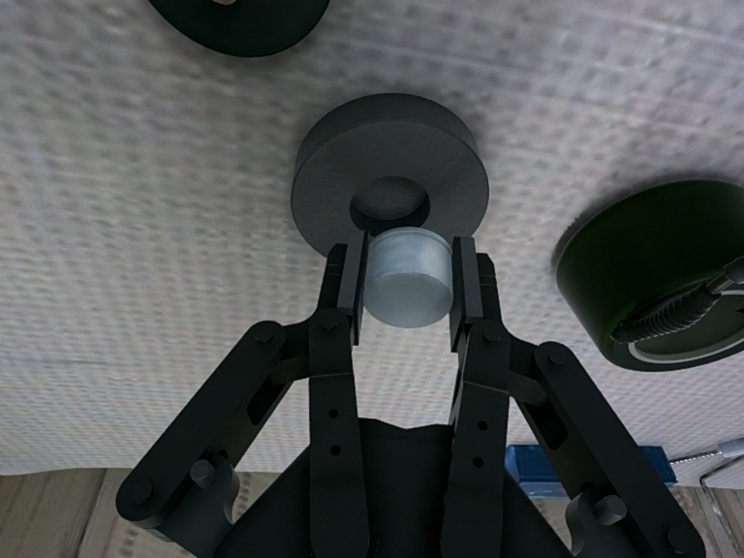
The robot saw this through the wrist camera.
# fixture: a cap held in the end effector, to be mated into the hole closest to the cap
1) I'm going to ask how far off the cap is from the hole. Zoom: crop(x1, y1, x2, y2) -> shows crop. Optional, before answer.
crop(330, 120, 520, 310)
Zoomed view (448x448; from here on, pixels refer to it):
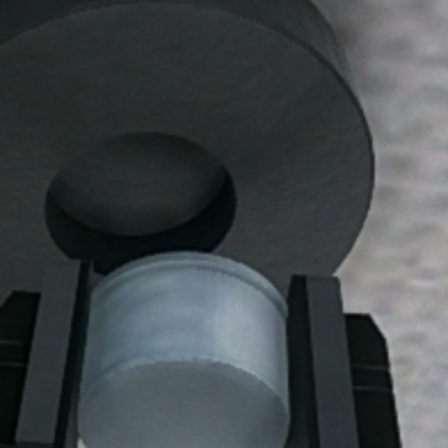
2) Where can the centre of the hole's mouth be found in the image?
(140, 210)
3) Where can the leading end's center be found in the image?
(185, 329)
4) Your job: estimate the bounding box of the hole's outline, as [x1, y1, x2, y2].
[44, 131, 236, 280]
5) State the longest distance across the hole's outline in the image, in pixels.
193 px
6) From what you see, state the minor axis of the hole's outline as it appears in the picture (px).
147 px
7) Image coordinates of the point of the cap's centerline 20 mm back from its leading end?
(182, 424)
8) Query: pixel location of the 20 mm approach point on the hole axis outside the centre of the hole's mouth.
(147, 288)
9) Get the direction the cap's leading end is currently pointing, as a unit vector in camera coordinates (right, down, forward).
[0.08, -0.74, 0.66]
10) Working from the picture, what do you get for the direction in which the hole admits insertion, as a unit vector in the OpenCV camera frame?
[-0.03, -0.76, 0.65]
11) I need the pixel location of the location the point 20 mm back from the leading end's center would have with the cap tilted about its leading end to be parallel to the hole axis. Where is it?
(196, 426)
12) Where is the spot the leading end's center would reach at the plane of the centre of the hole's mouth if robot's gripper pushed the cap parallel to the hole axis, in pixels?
(171, 208)
